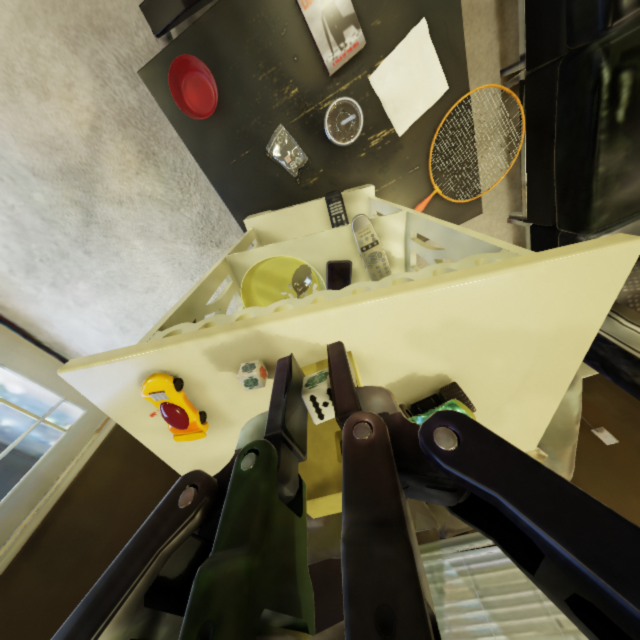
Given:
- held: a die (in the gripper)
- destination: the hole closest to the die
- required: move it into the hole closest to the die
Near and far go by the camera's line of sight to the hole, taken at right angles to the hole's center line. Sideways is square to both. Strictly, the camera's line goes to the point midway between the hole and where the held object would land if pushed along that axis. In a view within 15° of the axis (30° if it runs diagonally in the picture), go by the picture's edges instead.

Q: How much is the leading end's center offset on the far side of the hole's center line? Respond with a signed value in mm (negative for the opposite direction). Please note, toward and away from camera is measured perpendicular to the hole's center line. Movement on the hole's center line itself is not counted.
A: 0
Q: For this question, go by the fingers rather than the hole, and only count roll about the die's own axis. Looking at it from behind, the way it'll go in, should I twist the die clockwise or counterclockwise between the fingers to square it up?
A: clockwise
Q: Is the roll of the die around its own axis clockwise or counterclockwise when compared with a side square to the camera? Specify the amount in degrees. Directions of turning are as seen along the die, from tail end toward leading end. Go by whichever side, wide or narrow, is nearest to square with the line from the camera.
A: clockwise, 7°
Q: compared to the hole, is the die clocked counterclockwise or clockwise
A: counterclockwise
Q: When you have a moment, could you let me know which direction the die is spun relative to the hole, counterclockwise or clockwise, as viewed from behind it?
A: Counterclockwise
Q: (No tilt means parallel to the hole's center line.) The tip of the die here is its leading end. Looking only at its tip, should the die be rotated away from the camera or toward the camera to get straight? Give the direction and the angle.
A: Away from the camera, 17°
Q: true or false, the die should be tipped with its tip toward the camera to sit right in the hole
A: false
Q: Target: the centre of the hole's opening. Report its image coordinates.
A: (350, 442)
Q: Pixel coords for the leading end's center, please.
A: (330, 408)
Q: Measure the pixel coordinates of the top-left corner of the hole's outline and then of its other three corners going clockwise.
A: (334, 432), (362, 423), (369, 455), (338, 463)
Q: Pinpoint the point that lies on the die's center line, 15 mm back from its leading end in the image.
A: (318, 380)
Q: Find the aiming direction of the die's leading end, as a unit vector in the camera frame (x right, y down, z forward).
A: [0.36, 0.91, 0.22]
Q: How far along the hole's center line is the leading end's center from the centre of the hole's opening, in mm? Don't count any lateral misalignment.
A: 32 mm
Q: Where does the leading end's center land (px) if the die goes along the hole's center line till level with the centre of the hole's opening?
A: (350, 443)
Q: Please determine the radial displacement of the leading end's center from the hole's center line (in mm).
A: 0 mm
